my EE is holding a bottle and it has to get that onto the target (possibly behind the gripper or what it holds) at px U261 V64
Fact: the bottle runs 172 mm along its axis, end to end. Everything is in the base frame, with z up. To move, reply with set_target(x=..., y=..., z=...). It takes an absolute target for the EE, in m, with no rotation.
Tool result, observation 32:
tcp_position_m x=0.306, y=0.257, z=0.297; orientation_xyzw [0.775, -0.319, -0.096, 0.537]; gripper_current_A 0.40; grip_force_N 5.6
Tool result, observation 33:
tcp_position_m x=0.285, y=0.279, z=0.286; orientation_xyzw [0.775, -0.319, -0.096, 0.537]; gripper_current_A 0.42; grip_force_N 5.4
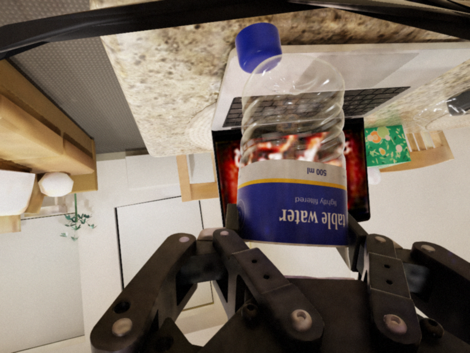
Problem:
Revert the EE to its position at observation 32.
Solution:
set_target(x=0.306, y=0.257, z=0.297)
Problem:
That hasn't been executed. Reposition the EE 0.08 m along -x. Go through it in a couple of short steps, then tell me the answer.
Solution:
Now at x=0.285, y=0.279, z=0.286
Move by x=-0.080, y=0.000, z=0.000
x: 0.285 - 0.080 = 0.205
y: 0.279 + 0.000 = 0.279
z: 0.286 + 0.000 = 0.286
Final answer: set_target(x=0.205, y=0.279, z=0.286)
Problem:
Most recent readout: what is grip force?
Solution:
5.4 N
